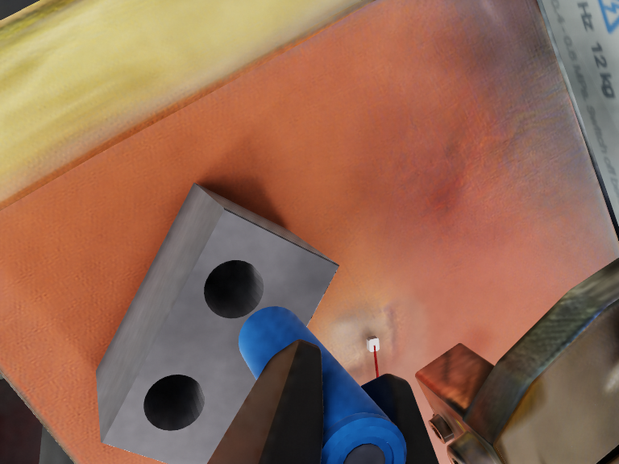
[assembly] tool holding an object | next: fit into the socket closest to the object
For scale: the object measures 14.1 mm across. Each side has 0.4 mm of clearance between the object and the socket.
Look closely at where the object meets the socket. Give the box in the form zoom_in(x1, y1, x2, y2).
zoom_in(140, 184, 420, 464)
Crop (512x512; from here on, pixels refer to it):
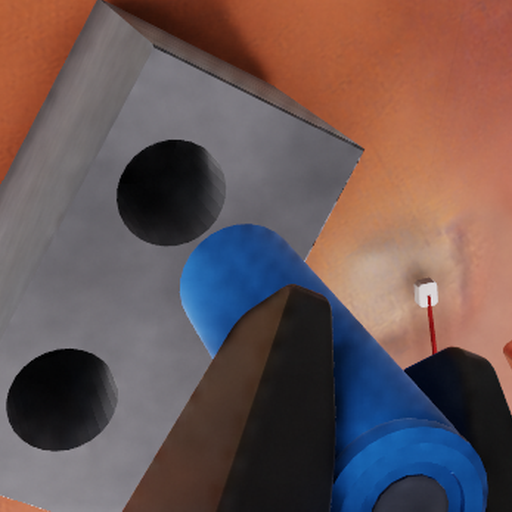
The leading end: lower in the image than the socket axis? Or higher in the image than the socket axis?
Lower
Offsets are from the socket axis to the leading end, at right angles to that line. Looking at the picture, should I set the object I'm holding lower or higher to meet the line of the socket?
higher
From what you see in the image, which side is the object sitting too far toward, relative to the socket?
The right
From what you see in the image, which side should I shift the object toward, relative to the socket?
The left
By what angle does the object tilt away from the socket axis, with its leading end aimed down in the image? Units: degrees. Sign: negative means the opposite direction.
-1
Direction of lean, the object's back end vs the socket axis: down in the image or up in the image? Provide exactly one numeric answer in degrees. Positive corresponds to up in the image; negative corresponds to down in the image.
-1
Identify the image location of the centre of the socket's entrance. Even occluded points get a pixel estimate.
(172, 193)
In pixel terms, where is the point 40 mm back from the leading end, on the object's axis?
(364, 451)
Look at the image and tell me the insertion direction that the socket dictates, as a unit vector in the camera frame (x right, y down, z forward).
[-0.32, -0.21, 0.92]
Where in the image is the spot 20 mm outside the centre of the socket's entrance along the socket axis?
(208, 241)
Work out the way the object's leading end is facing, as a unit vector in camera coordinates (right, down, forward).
[-0.33, -0.23, 0.92]
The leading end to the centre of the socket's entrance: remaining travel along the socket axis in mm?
26.0 mm
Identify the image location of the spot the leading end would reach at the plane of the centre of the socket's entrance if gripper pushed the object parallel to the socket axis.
(186, 211)
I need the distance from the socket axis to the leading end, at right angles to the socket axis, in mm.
3.4 mm
